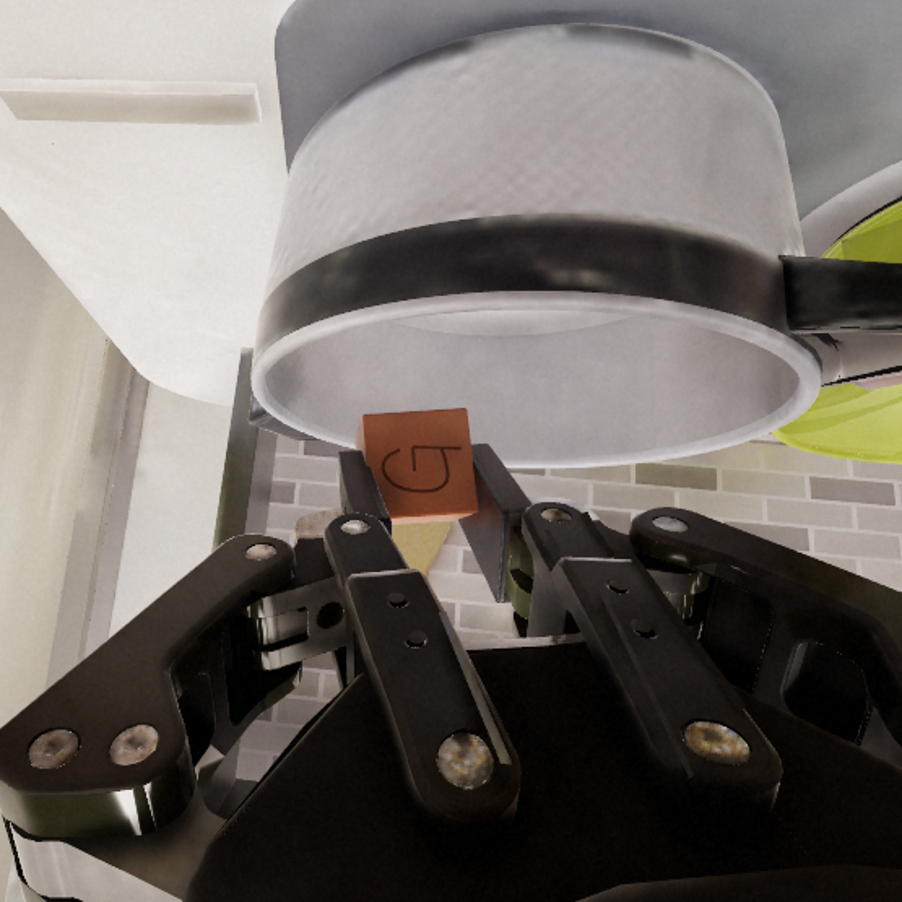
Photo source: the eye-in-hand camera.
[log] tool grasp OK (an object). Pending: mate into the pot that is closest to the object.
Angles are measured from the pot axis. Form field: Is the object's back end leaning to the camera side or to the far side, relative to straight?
The back end leans 4.3° to the far side.
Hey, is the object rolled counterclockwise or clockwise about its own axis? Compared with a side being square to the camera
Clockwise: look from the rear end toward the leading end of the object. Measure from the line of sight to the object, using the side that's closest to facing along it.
Clockwise
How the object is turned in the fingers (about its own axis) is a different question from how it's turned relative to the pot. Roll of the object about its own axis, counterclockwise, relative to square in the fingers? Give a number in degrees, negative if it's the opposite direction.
0.0
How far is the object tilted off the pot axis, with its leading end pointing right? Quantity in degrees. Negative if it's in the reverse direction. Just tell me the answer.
-8.6
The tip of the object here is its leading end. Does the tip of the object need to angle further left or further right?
Further right
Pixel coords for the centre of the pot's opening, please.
(502, 414)
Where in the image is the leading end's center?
(406, 421)
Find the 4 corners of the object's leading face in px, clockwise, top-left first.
(362, 413), (467, 407), (445, 429), (354, 434)
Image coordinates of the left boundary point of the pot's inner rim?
(269, 406)
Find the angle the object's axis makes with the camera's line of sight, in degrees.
78.1
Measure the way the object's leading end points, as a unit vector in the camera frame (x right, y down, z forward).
[-0.06, -0.98, 0.19]
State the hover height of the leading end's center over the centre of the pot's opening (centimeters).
0.3
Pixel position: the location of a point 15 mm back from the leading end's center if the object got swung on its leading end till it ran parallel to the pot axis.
(403, 480)
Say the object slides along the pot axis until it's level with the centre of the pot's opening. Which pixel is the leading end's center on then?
(407, 408)
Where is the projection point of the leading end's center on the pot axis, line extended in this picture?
(502, 428)
